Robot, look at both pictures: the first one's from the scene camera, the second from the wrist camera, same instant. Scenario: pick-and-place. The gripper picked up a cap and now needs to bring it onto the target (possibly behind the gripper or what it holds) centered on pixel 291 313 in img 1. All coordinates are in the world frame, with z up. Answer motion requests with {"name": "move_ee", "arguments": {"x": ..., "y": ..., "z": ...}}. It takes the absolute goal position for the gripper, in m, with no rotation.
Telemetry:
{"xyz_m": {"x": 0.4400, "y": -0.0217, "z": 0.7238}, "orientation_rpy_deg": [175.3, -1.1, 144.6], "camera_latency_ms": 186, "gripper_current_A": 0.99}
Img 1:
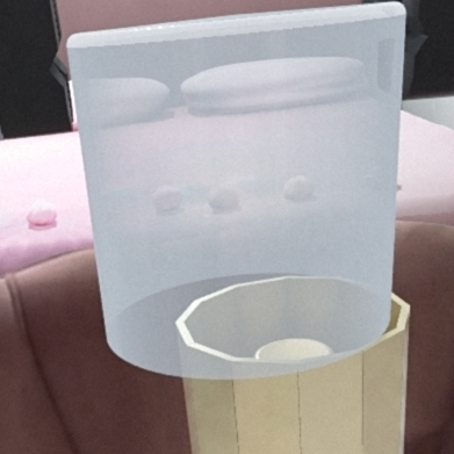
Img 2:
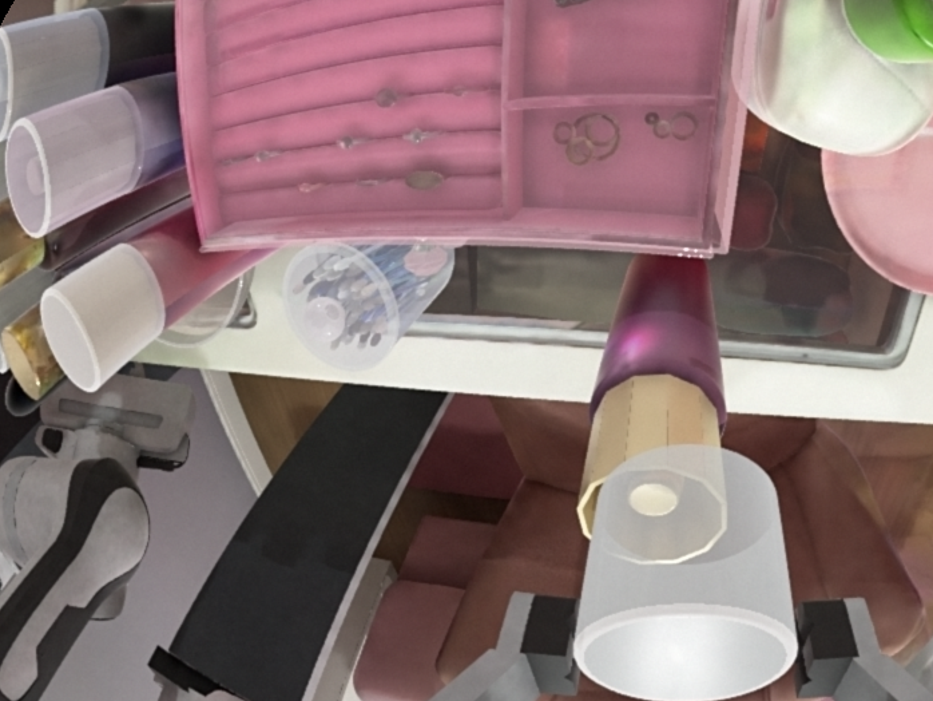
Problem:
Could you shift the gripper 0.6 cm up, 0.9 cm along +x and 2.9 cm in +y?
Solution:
{"name": "move_ee", "arguments": {"x": 0.4490, "y": 0.0073, "z": 0.7298}}

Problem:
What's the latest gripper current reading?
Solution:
0.99 A

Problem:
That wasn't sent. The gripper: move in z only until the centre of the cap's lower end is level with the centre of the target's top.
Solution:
{"name": "move_ee", "arguments": {"x": 0.4400, "y": -0.0217, "z": 0.7207}}
